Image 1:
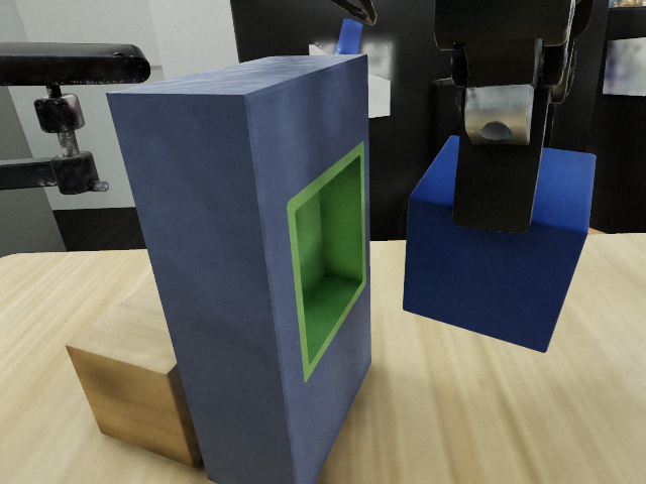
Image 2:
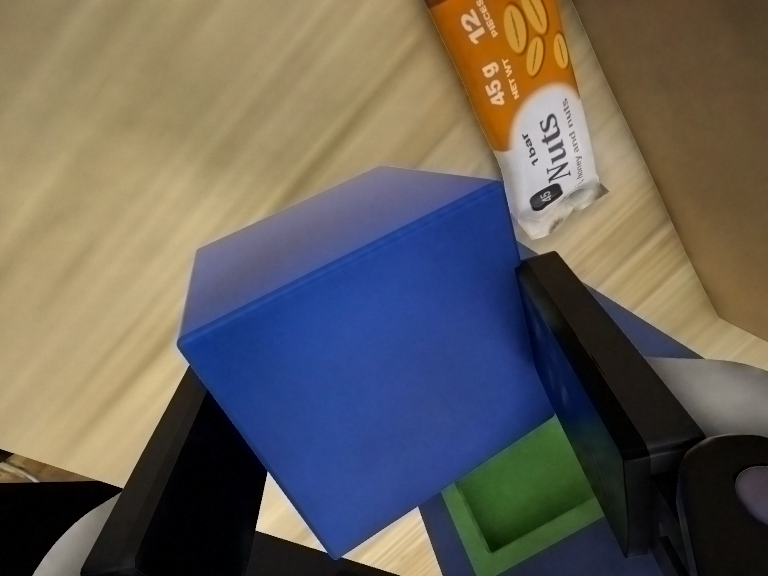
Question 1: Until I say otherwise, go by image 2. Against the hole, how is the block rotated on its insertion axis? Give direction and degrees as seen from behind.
Anticlockwise 8.9°

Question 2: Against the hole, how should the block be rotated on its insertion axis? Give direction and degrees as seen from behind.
Clockwise 8.9°

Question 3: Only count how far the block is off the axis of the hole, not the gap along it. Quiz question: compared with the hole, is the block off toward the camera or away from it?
Toward it

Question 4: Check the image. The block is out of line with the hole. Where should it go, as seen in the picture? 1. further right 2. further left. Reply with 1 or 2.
1

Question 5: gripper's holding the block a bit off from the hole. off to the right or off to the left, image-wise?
to the left

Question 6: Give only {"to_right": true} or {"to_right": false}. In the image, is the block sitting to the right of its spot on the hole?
{"to_right": false}

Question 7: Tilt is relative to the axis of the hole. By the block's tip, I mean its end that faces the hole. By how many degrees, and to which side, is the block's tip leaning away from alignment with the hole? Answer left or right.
4.5 degrees, left

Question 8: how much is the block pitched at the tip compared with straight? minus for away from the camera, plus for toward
+4.5°

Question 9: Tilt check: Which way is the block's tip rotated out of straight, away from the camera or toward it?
The tip is rotated 4.5° toward the camera.
